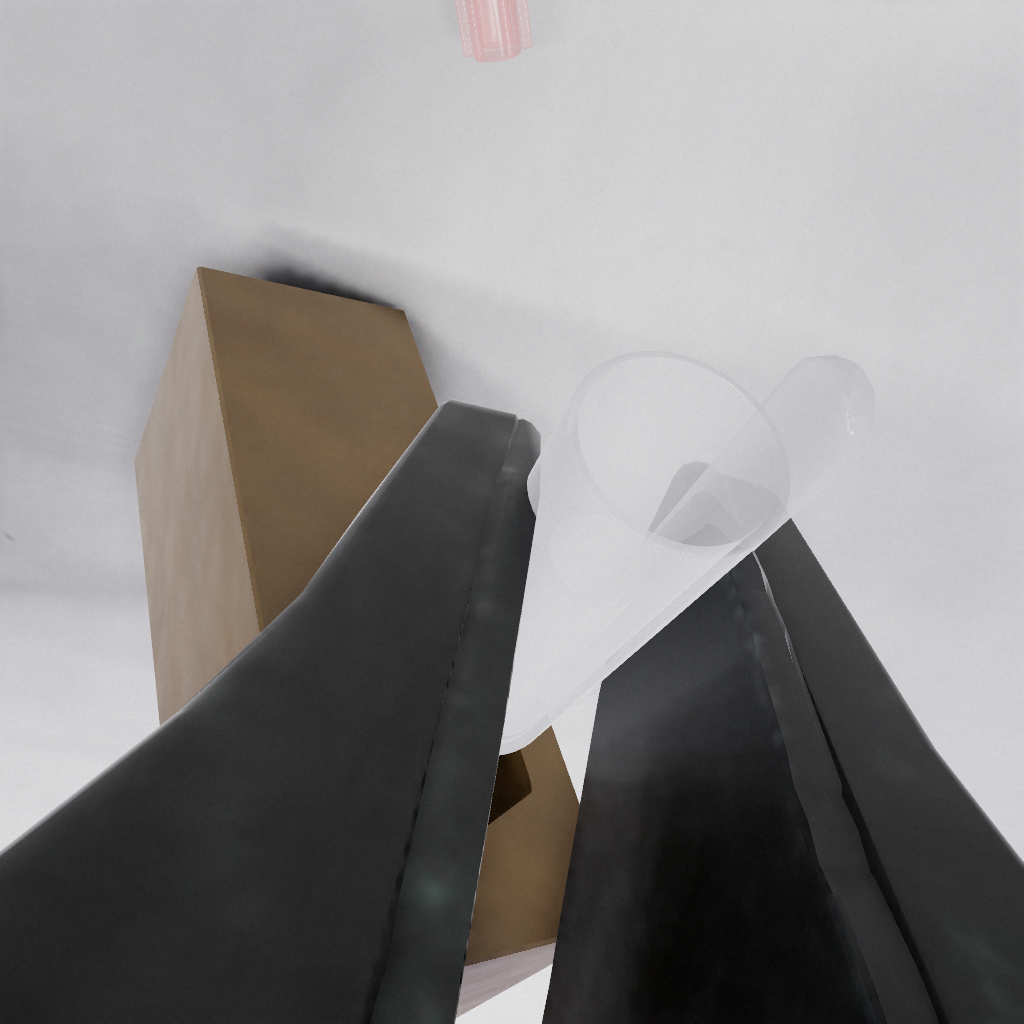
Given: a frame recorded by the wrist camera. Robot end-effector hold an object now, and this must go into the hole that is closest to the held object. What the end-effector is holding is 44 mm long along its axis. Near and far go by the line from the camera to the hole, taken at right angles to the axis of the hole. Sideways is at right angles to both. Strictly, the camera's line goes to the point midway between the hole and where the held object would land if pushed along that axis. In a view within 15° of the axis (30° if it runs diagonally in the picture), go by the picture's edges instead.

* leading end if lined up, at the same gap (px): [521, 695]
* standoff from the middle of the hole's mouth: 15.0 mm
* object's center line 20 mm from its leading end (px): [582, 595]
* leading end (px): [507, 683]
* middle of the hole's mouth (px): [447, 768]
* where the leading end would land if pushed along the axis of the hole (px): [434, 758]
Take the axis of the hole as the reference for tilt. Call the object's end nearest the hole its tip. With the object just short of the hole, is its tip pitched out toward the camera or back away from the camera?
Back away from the camera
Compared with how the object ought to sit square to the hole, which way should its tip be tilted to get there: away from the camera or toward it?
Toward it
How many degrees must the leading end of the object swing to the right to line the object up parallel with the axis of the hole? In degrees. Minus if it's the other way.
-1.2
